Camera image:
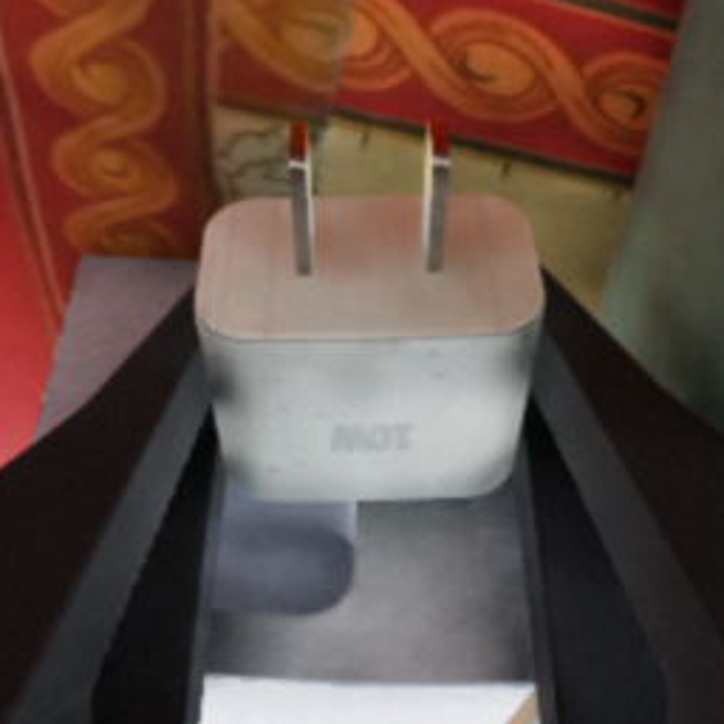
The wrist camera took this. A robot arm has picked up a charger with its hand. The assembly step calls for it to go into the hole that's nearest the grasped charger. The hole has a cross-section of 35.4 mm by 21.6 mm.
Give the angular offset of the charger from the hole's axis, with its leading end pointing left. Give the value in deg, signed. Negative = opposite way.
2
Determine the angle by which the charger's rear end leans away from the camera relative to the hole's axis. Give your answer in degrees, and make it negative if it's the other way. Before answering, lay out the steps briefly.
If it were straight, the charger would be seen about 26° from end-on
It's seen about 35° from end-on
Its rear end leans 35 - 26 = 9° away from the camera, so its leading end points towards the camera
Answer: 9
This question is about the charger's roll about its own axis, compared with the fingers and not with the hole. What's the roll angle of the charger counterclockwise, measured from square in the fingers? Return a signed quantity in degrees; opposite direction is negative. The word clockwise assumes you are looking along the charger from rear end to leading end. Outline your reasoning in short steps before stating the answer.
Across its leading end, its midline runs from [228, 434] to [508, 427]
Square in the fingers, that would run from [228, 431] to [508, 430]
So it's rolled about 1° counterclockwise
Answer: 1
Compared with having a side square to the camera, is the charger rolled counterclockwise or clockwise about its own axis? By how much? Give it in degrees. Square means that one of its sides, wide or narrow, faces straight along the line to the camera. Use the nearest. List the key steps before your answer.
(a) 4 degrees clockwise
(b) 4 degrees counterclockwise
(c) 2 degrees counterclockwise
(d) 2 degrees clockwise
Across its leading end, its midline runs from [228, 434] to [508, 427]
Square to the camera, that would run from [228, 431] to [508, 431]
So it's rolled about 2° counterclockwise
Answer: c
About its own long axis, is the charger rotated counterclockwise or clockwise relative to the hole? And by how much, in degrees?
Counterclockwise, 3 degrees
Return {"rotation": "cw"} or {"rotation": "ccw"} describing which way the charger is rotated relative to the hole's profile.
{"rotation": "ccw"}
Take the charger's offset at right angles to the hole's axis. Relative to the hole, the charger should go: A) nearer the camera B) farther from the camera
A
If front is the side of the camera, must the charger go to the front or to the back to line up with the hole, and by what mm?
To the front, 6.6 mm.
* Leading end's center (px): [368, 433]
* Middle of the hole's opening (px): [210, 527]
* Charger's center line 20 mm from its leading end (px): [368, 328]
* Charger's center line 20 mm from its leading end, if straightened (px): [367, 351]
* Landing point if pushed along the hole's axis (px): [369, 451]
